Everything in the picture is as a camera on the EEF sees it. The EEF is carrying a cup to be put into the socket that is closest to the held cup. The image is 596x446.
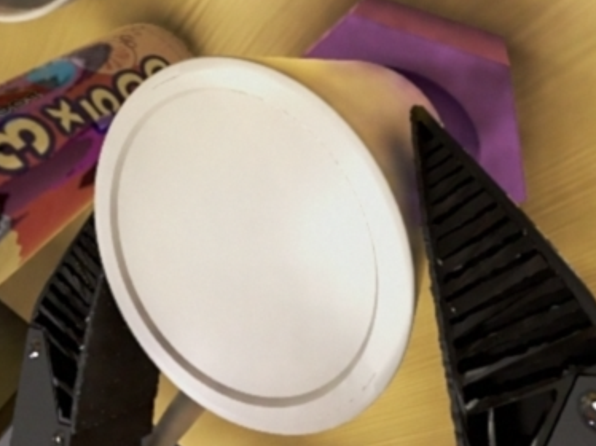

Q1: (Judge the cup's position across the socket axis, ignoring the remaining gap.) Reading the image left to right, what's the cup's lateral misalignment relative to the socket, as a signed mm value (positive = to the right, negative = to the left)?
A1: -11.3 mm

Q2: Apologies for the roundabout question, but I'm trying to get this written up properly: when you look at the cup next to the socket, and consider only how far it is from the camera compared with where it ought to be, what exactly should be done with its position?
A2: Move it farther from the camera

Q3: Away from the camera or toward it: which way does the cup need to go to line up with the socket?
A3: away

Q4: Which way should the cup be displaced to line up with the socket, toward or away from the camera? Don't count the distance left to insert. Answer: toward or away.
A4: away

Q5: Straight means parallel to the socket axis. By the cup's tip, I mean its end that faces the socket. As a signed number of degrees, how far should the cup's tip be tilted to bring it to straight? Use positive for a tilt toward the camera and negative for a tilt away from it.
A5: +17°

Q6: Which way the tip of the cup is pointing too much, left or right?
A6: It points too much to the right.
